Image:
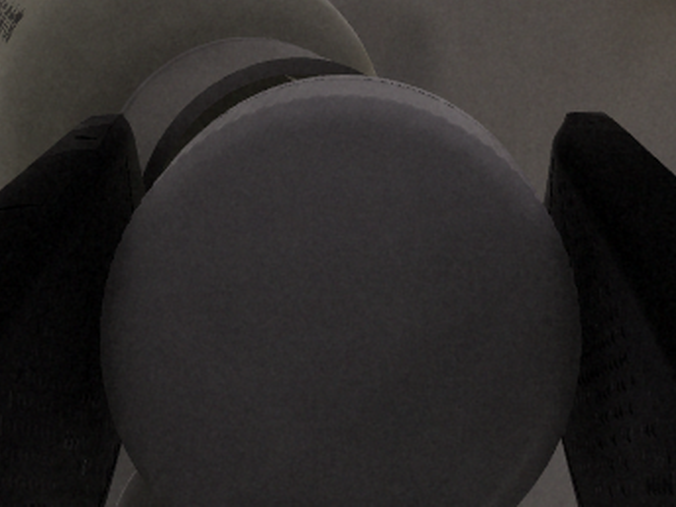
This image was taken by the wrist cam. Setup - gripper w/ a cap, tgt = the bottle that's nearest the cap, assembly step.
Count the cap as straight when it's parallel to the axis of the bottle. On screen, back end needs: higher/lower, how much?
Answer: Lower, 3.0°
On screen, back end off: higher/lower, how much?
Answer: Higher, 3.0°
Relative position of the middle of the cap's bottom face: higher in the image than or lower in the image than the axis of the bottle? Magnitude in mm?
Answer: Lower, 3 mm
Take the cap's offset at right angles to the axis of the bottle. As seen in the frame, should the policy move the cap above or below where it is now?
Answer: Above
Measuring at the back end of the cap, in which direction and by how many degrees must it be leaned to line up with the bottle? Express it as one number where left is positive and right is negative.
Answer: -21.9°
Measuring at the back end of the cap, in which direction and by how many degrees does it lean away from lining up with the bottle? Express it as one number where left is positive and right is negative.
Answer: +21.9°
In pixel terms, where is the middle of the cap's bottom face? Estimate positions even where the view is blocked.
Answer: x=345, y=287
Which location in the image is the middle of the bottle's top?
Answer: x=292, y=217
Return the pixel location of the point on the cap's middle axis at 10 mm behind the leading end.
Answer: x=342, y=316
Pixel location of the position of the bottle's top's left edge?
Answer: x=131, y=232
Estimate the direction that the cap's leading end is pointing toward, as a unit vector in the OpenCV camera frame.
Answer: [0.00, 0.03, 1.00]
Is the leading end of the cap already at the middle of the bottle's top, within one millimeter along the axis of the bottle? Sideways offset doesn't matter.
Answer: No
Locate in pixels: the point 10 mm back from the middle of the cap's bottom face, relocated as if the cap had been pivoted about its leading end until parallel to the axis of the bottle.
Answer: x=387, y=320
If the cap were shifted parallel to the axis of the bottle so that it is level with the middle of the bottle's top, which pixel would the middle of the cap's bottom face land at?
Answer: x=287, y=242
